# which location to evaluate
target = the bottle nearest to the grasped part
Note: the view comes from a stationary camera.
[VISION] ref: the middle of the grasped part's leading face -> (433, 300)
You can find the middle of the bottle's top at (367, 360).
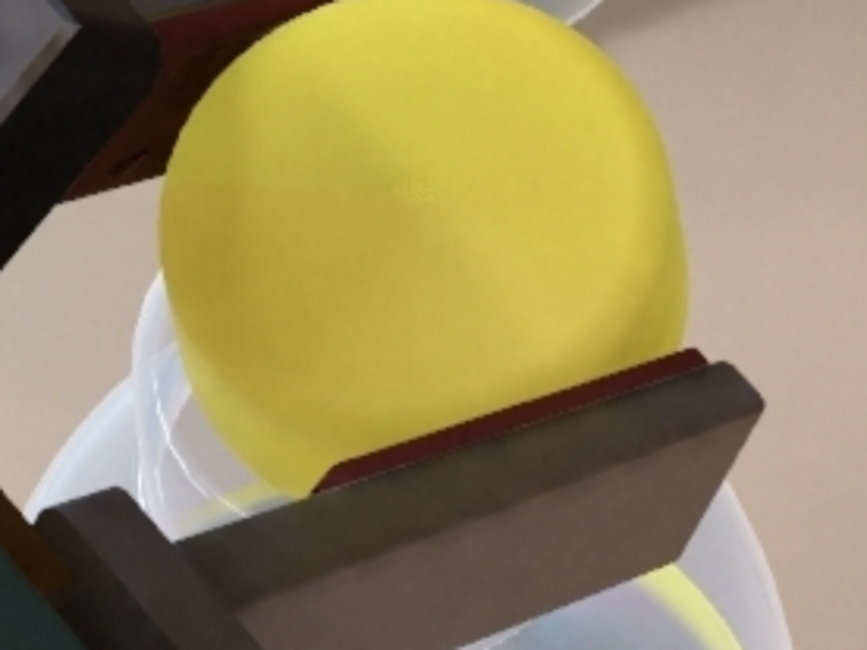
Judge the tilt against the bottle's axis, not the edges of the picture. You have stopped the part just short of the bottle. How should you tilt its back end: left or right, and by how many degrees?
Right, 4°
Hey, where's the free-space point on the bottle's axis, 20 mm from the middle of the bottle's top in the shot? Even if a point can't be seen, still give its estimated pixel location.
(360, 231)
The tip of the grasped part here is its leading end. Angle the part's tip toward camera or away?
toward
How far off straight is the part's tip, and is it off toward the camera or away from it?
3°, away from the camera
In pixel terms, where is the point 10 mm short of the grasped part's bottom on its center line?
(421, 242)
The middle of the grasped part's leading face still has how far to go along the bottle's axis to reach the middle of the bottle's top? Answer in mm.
3.0 mm
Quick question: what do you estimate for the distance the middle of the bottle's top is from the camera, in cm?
52.3 cm
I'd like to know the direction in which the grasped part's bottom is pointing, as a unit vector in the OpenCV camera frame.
[0.04, 0.46, 0.89]
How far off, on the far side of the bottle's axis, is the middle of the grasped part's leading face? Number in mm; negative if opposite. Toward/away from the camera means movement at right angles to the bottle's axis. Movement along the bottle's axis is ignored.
3.4
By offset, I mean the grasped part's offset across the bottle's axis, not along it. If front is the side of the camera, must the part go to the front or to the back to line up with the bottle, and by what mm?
To the front, 3.4 mm.
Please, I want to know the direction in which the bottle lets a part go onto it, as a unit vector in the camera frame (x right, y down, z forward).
[-0.04, 0.51, 0.86]
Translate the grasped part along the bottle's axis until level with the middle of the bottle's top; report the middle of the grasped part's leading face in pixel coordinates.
(433, 319)
